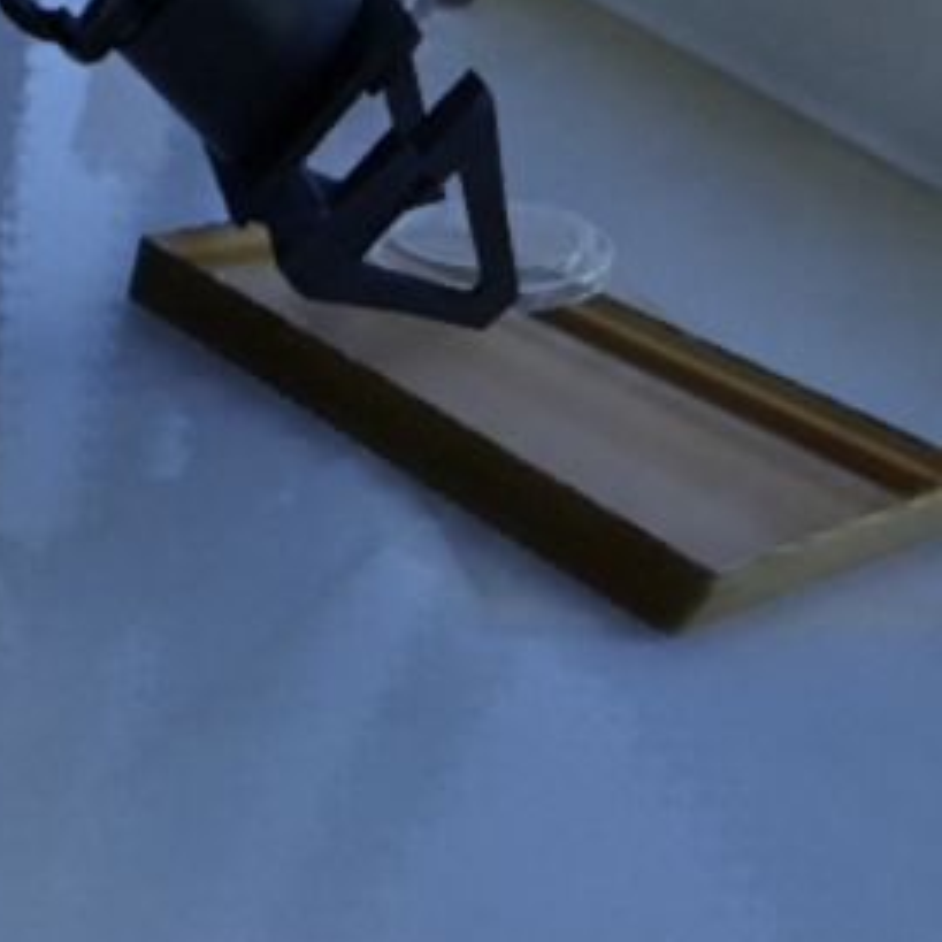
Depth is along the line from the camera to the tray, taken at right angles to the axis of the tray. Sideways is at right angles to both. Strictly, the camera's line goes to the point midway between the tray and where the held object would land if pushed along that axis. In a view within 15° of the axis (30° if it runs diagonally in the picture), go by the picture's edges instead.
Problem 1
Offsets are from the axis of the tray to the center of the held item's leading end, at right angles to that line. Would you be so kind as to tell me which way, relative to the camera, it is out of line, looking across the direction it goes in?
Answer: Away from the camera
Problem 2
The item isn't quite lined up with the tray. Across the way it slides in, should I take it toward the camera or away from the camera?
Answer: toward
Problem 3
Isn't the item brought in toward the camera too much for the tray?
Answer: No
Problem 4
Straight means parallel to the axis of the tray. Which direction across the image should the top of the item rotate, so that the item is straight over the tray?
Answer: Right
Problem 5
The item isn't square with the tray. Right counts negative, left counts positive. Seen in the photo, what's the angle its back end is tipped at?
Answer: 6°
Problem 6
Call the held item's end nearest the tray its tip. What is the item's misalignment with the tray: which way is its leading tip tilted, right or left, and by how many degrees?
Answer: Right, 6 degrees
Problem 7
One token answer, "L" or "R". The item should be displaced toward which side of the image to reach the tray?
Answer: R
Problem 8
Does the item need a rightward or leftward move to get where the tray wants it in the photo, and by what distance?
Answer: Rightward, 21.7 mm
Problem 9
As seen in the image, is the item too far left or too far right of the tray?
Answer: Too far left
